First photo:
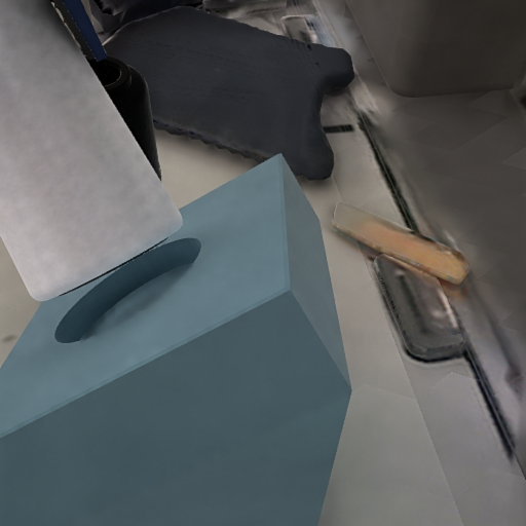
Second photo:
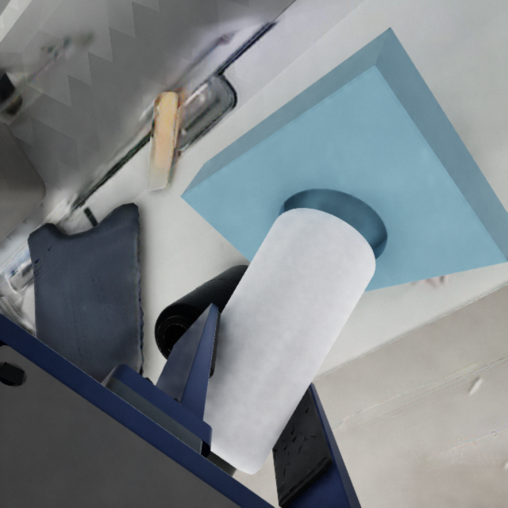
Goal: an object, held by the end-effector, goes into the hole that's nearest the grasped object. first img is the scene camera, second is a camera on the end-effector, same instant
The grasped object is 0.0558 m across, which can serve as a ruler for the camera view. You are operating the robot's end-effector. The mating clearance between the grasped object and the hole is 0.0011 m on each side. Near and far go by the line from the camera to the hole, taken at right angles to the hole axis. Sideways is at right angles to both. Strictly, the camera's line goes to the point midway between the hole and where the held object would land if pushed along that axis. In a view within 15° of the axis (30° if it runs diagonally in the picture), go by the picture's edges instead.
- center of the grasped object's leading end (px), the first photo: (113, 266)
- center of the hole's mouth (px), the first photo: (127, 287)
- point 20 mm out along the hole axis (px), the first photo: (94, 239)
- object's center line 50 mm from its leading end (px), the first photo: (38, 130)
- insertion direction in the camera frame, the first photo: [0.50, 0.80, 0.33]
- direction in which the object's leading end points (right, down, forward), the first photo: [0.46, 0.88, 0.15]
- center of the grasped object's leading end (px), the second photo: (325, 243)
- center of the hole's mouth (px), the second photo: (330, 231)
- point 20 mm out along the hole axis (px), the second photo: (319, 260)
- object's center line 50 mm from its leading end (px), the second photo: (278, 323)
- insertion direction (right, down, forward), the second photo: [0.36, -0.73, 0.58]
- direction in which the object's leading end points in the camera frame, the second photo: [0.51, -0.75, 0.43]
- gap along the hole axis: 9.1 mm
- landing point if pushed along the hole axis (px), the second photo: (330, 231)
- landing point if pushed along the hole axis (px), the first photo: (128, 287)

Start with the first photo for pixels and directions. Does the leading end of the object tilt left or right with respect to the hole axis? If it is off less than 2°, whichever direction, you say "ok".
left

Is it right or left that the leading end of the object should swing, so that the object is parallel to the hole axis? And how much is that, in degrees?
right, 6°

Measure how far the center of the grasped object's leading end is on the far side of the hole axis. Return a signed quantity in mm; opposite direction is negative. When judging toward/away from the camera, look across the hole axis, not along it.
-0.3

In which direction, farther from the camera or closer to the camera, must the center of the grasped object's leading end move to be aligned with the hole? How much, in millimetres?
farther, 0.3 mm

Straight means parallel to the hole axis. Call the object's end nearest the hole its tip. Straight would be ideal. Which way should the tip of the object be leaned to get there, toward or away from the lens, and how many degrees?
Away from the lens, 10°
